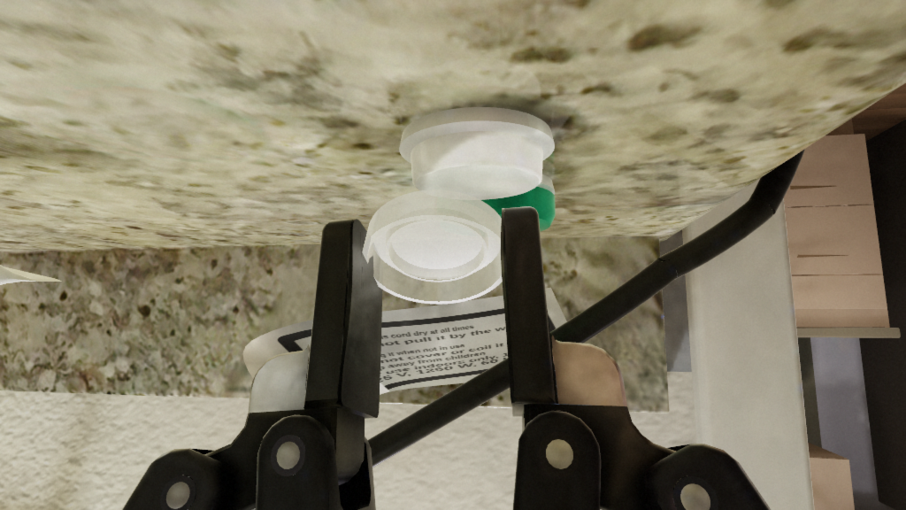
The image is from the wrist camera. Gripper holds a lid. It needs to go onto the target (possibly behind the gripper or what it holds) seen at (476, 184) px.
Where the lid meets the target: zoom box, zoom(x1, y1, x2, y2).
zoom(320, 70, 630, 380)
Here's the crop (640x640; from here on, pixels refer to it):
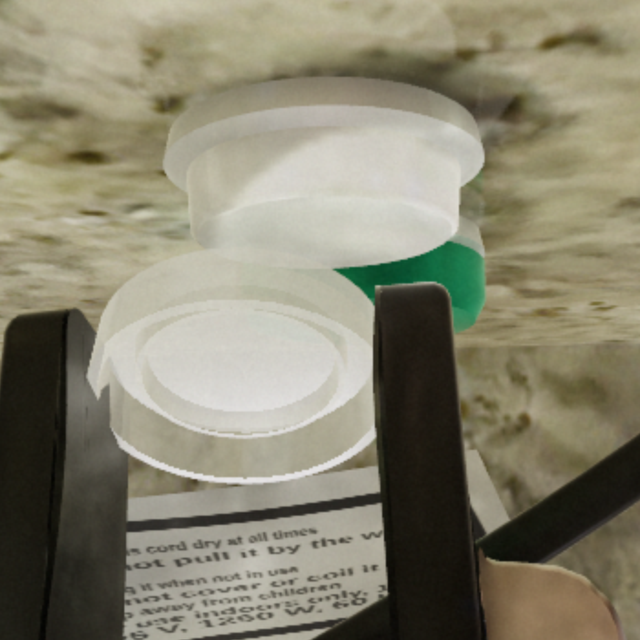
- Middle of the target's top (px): [323, 237]
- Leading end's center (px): [241, 348]
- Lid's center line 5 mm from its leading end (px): [240, 386]
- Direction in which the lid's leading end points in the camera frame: [0.01, -0.81, 0.59]
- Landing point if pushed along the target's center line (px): [242, 258]
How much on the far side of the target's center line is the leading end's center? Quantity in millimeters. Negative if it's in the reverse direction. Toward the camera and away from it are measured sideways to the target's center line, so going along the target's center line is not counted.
8
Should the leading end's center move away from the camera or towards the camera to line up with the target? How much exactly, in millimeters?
8 mm towards
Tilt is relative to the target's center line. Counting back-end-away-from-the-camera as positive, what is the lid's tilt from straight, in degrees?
-27.7 degrees
